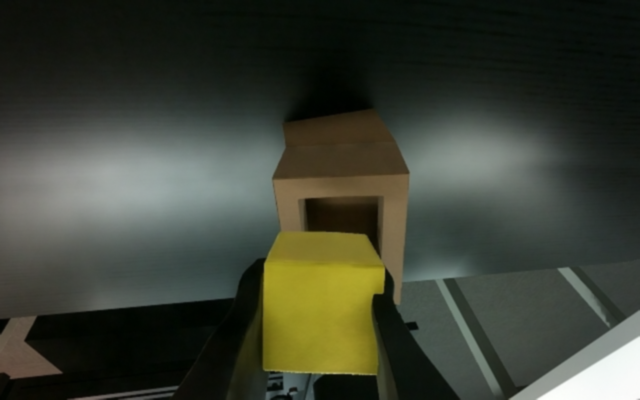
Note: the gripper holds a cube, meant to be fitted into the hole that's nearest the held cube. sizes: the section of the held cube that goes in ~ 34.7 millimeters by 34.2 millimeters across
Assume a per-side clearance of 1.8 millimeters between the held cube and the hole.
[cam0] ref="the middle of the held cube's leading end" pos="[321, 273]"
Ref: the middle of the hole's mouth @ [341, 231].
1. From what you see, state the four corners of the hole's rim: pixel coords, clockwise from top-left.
[296, 198], [383, 194], [382, 261], [305, 263]
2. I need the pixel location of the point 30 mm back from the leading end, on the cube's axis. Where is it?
[320, 311]
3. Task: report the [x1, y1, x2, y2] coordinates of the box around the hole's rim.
[296, 194, 383, 263]
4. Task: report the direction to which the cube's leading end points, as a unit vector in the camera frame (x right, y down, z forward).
[0.02, -0.16, 0.99]
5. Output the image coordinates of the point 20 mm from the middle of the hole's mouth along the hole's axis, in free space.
[341, 259]
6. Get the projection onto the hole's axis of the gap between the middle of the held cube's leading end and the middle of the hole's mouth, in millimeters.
27.7 mm
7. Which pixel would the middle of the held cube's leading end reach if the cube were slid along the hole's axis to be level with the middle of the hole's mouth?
[325, 232]
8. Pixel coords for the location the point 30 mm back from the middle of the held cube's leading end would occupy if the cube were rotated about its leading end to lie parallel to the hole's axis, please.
[316, 340]
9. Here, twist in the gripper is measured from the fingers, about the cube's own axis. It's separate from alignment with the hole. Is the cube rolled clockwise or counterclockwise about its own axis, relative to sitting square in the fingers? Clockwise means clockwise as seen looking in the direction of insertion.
Clockwise
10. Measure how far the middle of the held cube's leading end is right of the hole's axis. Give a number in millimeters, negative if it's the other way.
-7.9
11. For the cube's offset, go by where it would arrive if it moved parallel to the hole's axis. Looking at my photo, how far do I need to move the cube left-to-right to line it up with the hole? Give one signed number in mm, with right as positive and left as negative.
+7.9 mm
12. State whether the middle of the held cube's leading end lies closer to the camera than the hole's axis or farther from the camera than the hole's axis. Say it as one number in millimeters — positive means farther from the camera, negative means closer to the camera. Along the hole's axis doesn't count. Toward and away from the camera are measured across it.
+0.8
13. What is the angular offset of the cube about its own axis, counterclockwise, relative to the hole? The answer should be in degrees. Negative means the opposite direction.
-5
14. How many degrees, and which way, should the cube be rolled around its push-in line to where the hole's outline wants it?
5° counterclockwise.
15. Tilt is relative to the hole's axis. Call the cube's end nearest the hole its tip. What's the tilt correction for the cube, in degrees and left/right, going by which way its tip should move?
2° right
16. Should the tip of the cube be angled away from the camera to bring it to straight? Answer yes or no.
no
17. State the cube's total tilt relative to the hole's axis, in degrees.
21 degrees
